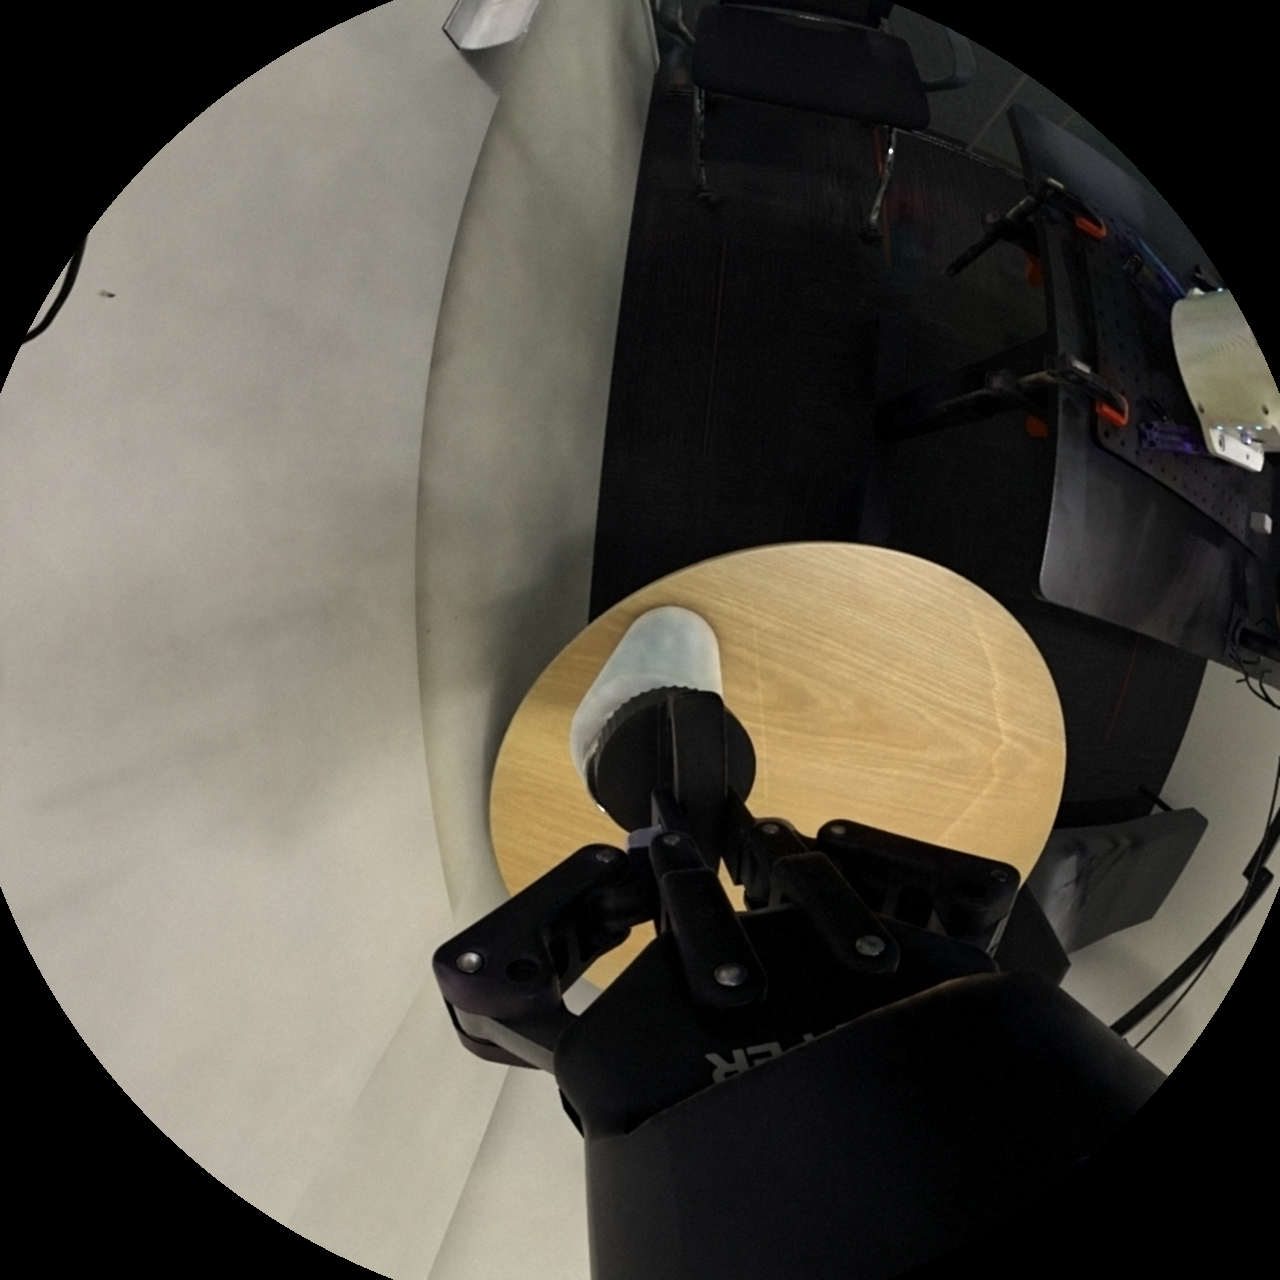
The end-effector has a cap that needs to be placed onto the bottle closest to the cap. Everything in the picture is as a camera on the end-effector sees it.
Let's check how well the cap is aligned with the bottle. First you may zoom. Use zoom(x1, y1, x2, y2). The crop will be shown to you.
zoom(400, 500, 800, 900)
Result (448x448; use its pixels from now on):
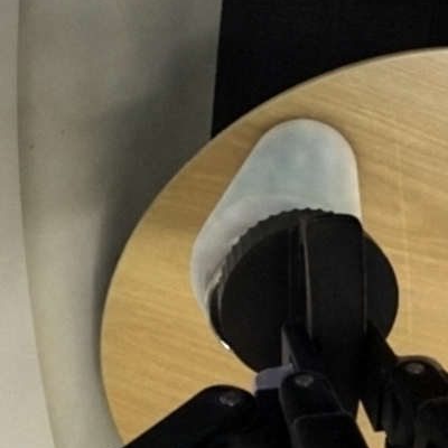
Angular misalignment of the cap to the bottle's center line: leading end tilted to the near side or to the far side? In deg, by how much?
7 degrees to the far side
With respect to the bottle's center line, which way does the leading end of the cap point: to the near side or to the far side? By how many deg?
7 degrees to the far side
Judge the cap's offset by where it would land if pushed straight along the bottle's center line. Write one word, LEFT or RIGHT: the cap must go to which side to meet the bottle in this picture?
LEFT
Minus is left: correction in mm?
-12.7 mm
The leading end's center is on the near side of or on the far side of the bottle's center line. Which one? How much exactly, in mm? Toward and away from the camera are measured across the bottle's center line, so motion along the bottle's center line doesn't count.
24.2 mm to the near side
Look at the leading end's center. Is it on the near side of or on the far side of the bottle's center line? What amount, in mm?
24.2 mm to the near side
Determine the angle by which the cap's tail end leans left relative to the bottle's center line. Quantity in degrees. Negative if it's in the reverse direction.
-12
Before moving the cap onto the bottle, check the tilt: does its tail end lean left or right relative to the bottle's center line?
Right
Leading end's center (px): [303, 288]
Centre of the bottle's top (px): [267, 316]
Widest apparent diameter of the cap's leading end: 168 px
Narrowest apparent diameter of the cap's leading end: 150 px
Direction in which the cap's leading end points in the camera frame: [-0.10, -0.17, 0.98]
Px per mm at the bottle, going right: 2.2
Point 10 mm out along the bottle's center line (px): [263, 328]
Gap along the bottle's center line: 11.3 mm
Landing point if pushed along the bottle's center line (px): [305, 275]
